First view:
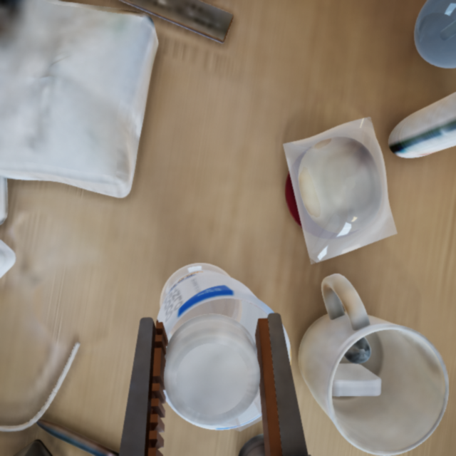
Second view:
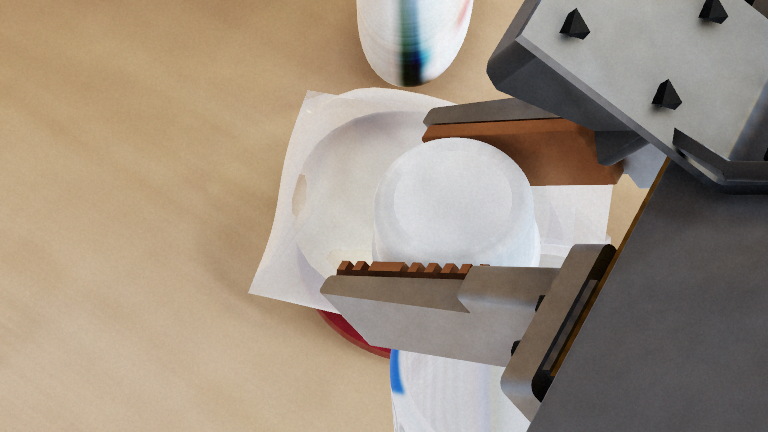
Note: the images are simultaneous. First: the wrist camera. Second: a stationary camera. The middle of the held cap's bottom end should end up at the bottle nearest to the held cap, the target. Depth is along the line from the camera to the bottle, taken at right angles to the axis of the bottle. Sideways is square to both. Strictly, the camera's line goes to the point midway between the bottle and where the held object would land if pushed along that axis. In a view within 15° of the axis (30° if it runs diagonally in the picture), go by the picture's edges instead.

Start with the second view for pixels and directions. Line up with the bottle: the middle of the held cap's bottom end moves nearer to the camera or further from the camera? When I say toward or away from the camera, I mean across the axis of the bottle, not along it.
further

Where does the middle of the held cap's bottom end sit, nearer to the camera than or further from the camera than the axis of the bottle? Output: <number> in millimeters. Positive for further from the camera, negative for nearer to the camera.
-2.5

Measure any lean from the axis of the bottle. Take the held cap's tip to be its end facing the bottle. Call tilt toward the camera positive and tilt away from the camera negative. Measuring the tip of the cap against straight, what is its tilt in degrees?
-5°

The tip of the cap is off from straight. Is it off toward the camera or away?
away

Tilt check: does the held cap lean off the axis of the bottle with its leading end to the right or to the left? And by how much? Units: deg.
1 deg right
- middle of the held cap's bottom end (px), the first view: (211, 359)
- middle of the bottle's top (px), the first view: (238, 394)
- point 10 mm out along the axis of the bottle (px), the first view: (243, 407)
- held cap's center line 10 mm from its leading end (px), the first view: (212, 370)
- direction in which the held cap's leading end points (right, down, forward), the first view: [-0.06, 0.00, 1.00]
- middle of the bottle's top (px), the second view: (547, 254)
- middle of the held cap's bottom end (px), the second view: (456, 250)
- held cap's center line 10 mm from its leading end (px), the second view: (454, 221)
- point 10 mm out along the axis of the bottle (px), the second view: (548, 222)
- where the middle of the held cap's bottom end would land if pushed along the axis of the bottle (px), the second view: (456, 264)
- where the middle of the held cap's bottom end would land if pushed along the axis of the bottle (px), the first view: (210, 356)

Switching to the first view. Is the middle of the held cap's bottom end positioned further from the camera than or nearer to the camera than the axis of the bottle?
nearer
